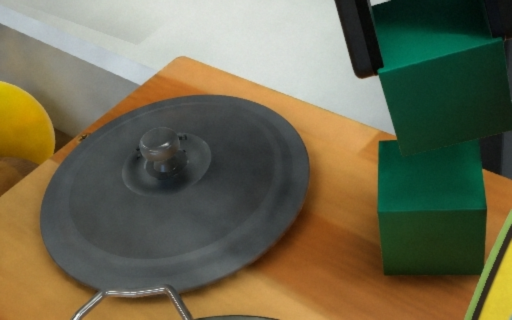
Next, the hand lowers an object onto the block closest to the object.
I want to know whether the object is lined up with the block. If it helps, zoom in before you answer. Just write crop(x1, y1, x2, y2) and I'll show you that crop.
crop(232, 0, 512, 280)
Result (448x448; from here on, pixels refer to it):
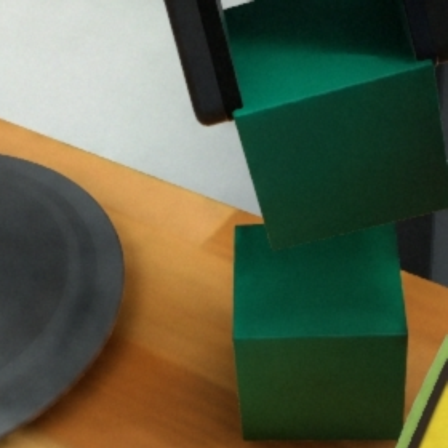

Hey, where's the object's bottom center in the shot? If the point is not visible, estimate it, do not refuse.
(344, 173)

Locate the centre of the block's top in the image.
(316, 275)

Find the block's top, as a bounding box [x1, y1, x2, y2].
[231, 216, 409, 339]

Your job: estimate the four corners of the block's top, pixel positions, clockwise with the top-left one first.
(233, 223), (394, 216), (409, 335), (231, 339)

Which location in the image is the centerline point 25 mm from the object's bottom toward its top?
(319, 58)

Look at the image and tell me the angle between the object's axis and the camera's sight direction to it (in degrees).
47.9°

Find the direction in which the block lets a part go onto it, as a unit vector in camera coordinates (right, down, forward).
[0.17, 0.71, 0.68]

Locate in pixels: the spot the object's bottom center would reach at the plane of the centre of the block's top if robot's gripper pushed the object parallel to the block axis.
(344, 250)

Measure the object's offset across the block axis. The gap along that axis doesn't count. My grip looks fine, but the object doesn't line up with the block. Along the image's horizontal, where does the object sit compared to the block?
To the right of it.

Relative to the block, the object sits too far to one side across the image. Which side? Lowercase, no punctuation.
right

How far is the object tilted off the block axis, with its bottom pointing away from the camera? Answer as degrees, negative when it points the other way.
1.9

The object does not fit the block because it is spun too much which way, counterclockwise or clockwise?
counterclockwise

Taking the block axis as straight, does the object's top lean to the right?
No

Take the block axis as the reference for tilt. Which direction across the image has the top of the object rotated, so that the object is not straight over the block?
Left

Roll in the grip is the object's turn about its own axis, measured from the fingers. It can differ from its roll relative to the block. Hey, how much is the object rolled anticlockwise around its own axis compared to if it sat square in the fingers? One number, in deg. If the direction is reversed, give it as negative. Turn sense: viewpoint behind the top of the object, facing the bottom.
-0.2

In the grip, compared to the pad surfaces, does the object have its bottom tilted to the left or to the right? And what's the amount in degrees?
Left, 0.5°

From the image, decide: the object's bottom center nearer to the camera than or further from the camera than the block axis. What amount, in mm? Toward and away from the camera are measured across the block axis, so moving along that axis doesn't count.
Further, 6.6 mm

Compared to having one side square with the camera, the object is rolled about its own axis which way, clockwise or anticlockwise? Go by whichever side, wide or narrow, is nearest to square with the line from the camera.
Anticlockwise
